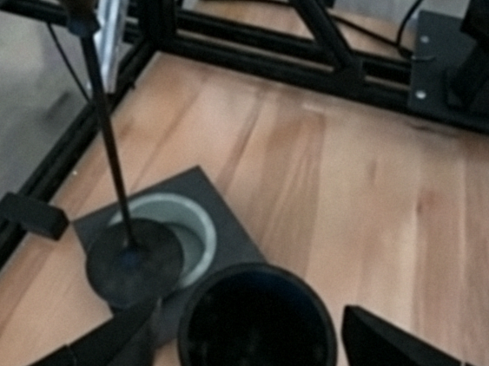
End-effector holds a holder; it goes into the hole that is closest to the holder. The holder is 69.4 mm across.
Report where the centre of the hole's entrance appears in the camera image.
(159, 239)
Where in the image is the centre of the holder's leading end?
(136, 261)
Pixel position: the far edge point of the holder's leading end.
(126, 221)
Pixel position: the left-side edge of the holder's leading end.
(86, 274)
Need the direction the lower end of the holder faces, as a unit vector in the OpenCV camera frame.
[-0.08, 0.59, 0.80]
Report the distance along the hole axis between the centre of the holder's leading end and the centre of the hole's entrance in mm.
4.5 mm
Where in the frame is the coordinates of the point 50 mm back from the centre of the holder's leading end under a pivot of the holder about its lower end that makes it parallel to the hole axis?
(124, 227)
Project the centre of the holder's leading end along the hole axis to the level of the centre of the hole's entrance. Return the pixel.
(136, 264)
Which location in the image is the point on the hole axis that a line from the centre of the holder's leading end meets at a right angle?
(159, 237)
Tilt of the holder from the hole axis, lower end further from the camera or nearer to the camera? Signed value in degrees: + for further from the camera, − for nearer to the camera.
0
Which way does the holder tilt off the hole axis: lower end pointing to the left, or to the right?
left
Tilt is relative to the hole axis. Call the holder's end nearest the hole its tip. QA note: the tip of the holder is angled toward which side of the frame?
Left
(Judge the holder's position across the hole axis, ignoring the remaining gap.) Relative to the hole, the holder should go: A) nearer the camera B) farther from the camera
B
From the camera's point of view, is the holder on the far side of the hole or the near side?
The near side
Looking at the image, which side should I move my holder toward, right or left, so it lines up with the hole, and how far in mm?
Right, 20.4 mm
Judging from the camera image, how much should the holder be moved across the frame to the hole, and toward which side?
20.4 mm toward the right
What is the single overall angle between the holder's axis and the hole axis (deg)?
3°
